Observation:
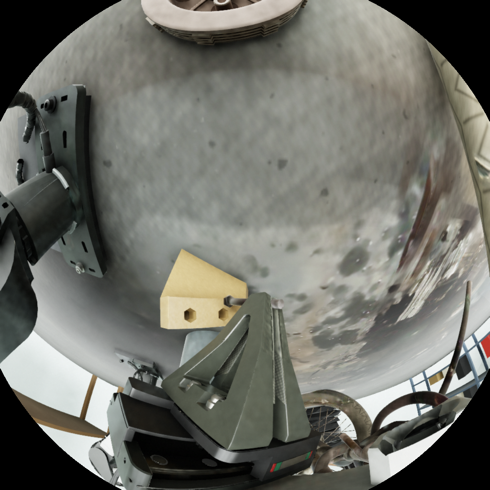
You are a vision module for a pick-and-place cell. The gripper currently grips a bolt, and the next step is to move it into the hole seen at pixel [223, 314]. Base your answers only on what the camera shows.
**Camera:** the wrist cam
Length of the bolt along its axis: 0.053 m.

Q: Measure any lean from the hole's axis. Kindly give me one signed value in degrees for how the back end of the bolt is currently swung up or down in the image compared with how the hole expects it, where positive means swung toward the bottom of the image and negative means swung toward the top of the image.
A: +7°
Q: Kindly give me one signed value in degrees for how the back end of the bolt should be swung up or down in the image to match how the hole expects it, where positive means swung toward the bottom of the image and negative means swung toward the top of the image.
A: -7°
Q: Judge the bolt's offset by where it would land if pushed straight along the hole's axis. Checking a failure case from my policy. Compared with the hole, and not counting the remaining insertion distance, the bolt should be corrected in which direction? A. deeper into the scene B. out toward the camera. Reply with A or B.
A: B
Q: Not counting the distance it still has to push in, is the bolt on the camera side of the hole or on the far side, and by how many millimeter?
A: On the far side, 1.8 mm.
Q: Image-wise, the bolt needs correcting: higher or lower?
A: Lower
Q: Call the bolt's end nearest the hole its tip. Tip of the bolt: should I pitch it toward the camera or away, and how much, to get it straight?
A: Toward, 5°
